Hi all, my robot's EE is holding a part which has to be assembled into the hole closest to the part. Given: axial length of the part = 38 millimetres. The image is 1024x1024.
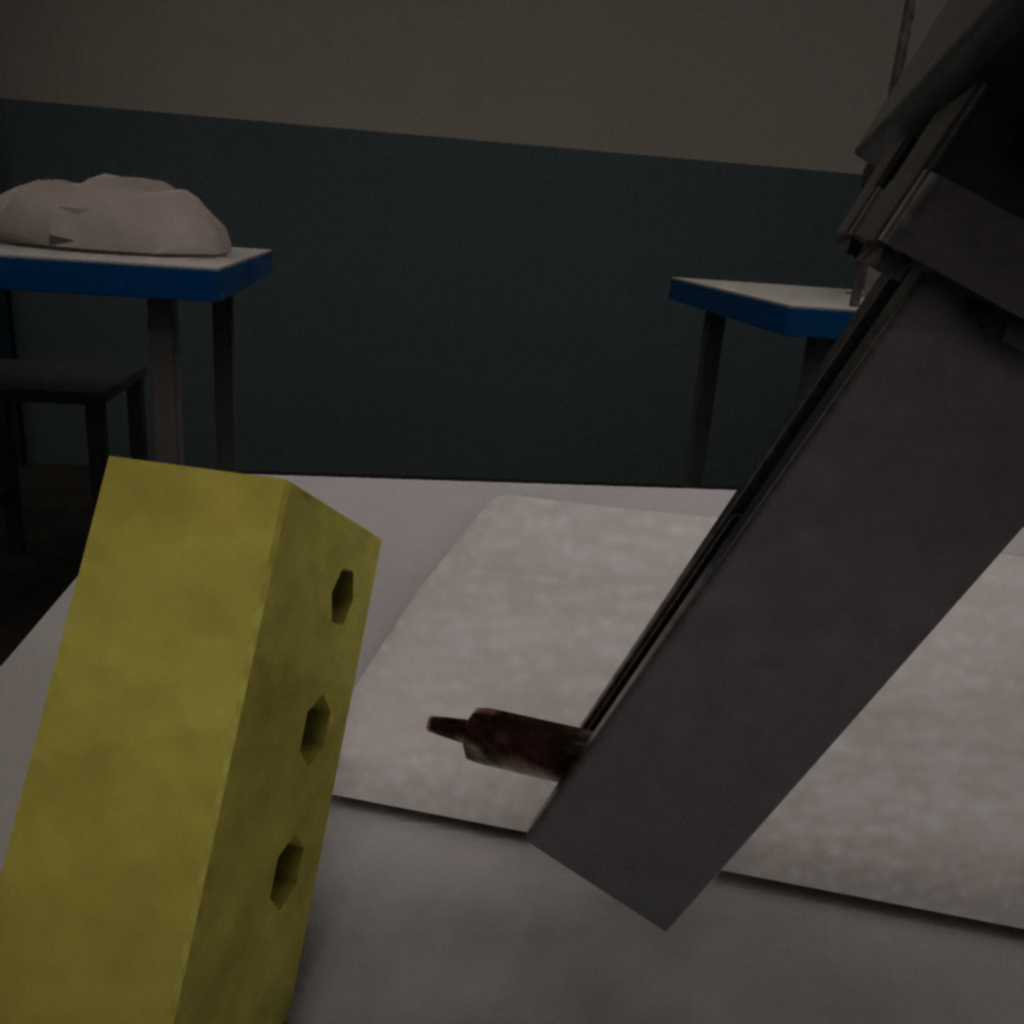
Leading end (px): (429, 723)
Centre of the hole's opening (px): (315, 730)
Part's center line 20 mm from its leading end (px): (553, 751)

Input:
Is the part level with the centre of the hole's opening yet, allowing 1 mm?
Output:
No
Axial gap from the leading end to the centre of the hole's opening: 16.8 mm
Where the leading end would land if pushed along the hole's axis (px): (327, 704)

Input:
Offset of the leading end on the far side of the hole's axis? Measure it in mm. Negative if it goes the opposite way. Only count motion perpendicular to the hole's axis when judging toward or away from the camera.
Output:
2.5

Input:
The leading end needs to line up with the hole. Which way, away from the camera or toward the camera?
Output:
Toward

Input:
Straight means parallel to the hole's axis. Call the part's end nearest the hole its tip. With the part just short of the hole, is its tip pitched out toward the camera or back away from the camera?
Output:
Back away from the camera

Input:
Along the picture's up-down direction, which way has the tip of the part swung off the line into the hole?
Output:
Upward

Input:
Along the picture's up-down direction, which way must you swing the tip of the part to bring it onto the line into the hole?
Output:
Downward
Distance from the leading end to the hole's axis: 4.7 mm
